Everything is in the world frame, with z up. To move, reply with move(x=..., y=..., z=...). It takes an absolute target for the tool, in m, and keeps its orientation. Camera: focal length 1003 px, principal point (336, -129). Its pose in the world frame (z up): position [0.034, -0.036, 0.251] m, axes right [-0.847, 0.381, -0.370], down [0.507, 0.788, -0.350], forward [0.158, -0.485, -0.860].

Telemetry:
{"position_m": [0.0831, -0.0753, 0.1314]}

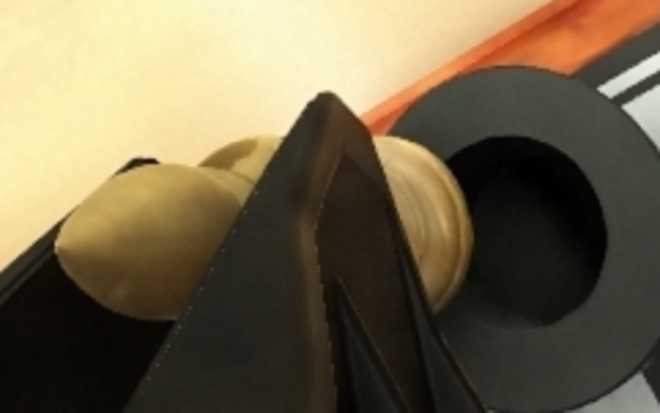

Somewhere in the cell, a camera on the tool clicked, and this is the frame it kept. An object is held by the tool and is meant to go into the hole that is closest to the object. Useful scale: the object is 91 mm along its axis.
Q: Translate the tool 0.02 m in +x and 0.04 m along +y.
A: move(x=0.1031, y=-0.0353, z=0.1314)
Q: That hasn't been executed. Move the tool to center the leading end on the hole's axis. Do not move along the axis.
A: move(x=0.0662, y=-0.0681, z=0.1314)
